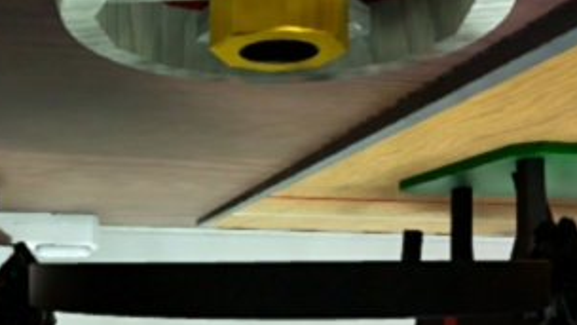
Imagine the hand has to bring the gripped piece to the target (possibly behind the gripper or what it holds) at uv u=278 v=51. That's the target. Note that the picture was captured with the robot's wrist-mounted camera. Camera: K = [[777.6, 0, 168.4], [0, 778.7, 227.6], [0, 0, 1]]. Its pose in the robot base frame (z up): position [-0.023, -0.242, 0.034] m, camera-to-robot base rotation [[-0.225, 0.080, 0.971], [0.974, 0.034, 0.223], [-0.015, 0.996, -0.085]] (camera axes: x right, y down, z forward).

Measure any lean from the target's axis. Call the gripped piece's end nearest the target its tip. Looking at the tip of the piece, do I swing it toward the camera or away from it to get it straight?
Away

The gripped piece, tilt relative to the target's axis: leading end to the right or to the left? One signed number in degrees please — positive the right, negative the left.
-0.9

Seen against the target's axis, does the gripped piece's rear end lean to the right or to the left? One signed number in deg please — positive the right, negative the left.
0.9

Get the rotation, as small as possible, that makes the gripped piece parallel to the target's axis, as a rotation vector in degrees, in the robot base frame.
[2, -2, 0]

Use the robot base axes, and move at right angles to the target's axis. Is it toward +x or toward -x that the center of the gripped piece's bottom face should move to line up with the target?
-x

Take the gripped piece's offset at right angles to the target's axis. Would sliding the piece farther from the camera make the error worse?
Yes

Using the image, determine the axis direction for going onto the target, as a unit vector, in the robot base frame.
[0.00, 0.00, -1.00]

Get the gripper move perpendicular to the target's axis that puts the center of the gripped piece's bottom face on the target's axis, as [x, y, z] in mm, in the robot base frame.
[-1.9, -0.7, 0.0]
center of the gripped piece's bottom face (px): (277, 261)
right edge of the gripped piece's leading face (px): (535, 259)
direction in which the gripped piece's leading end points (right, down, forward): [-0.01, -1.00, 0.04]
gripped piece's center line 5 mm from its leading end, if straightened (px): (277, 295)
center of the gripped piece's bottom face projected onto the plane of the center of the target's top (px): (278, 55)
